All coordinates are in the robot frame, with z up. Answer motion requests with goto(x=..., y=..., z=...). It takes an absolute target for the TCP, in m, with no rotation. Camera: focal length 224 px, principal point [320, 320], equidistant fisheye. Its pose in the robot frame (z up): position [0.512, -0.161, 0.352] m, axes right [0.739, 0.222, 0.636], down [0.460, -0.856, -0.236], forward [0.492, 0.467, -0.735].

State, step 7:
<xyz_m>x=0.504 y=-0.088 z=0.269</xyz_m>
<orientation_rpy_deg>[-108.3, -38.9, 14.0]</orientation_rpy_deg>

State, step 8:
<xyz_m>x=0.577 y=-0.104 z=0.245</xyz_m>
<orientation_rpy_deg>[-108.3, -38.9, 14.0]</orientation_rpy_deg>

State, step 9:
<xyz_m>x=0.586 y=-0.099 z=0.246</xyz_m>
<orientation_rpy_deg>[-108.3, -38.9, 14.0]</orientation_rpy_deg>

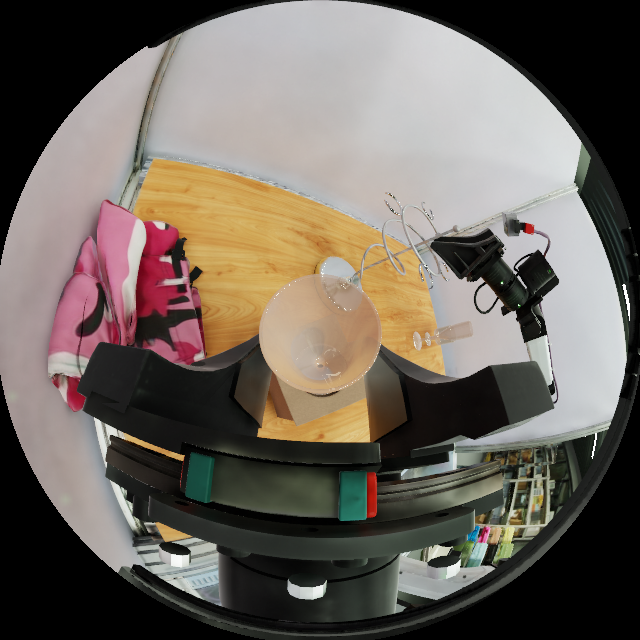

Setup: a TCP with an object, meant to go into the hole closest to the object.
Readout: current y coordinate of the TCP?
-0.099
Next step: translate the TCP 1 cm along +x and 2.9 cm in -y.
goto(x=0.596, y=-0.128, z=0.246)
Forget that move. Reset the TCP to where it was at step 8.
goto(x=0.577, y=-0.104, z=0.245)
